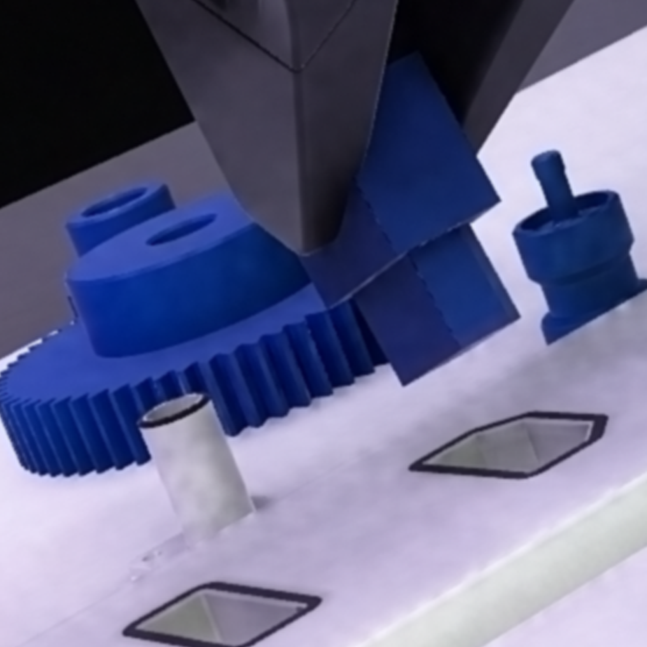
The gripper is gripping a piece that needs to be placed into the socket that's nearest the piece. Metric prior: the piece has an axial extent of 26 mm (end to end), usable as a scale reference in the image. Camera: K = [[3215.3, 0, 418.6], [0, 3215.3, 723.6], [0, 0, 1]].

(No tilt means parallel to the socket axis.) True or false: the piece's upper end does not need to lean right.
false
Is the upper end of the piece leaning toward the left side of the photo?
Yes
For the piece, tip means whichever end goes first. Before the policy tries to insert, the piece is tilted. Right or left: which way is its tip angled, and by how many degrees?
Right, 9 degrees
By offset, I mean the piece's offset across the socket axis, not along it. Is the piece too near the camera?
Yes
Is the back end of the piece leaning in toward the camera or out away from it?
away
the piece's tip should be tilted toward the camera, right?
no
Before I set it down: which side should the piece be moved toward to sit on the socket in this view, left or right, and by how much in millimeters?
Right, 1.7 millimeters
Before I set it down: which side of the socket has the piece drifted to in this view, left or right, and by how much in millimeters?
Left, 1.7 millimeters
